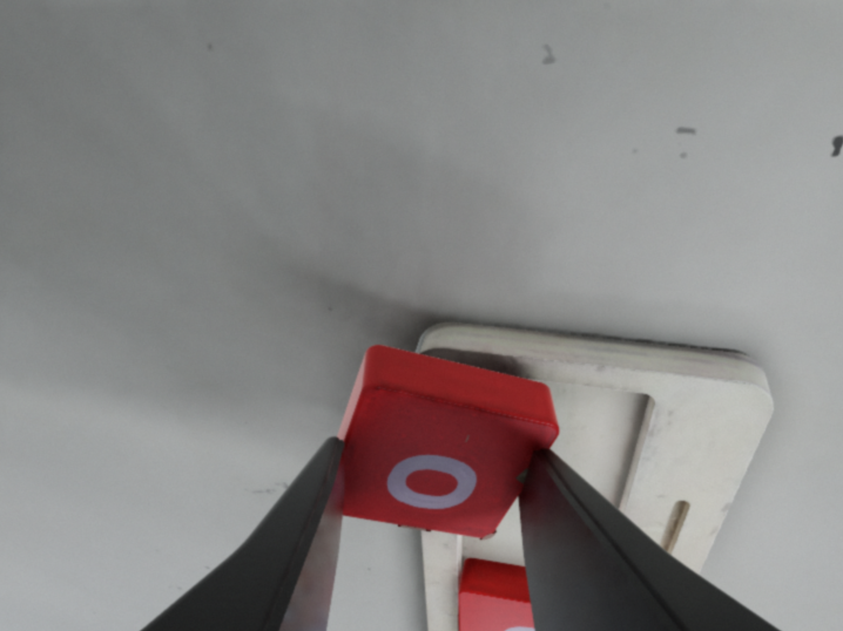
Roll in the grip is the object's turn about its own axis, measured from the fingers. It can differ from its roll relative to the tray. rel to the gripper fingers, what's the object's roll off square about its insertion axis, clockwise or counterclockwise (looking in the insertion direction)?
clockwise
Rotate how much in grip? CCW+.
+13°
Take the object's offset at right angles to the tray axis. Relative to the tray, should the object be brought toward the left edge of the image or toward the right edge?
It should be brought toward the right edge.
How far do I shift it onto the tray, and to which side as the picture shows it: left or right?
22 mm to the right
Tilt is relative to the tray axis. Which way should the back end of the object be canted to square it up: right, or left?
It should be canted left.
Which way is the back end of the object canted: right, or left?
It's canted right.
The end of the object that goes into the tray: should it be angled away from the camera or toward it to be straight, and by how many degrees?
Toward the camera, 2°
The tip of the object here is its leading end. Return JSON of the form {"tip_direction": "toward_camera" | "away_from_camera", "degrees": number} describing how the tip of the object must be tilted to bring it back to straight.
{"tip_direction": "toward_camera", "degrees": 2}
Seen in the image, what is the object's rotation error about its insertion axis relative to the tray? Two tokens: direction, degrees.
clockwise 20
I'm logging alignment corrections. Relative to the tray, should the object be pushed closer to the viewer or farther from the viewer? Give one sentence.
It should be pushed farther from the viewer.
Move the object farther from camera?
Yes
